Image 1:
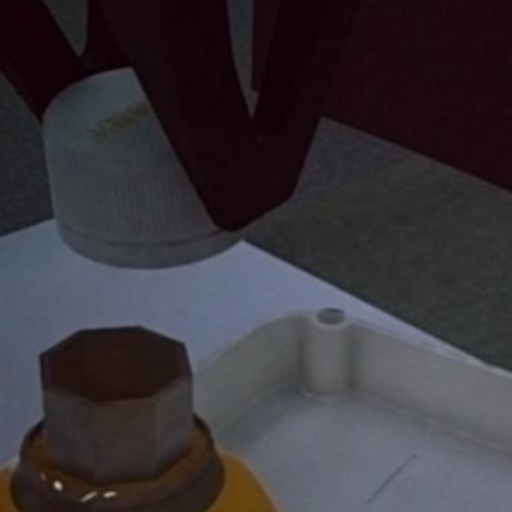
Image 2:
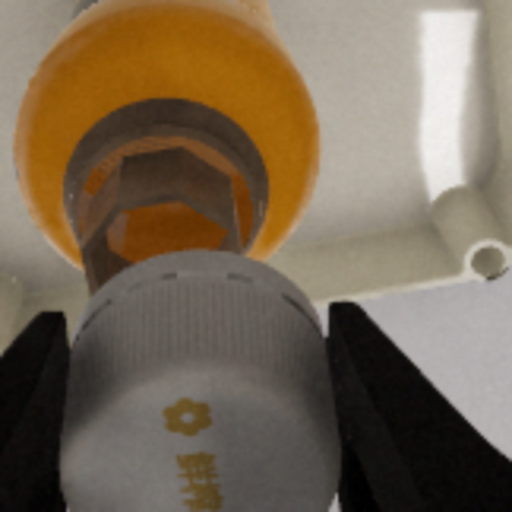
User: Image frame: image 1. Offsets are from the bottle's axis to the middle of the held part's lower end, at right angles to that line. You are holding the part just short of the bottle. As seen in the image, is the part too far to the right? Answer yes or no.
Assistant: Yes

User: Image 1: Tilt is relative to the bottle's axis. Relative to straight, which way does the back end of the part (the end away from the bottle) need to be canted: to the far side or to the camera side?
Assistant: Far side

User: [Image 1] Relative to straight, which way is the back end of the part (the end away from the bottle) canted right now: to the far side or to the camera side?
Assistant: Camera side

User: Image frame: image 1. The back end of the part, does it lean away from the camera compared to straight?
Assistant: No

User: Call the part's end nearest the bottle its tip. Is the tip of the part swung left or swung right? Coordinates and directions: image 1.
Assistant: It's swung right.

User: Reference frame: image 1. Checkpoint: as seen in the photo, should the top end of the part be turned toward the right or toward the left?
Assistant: right

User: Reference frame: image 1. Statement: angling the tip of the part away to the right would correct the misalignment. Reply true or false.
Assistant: false
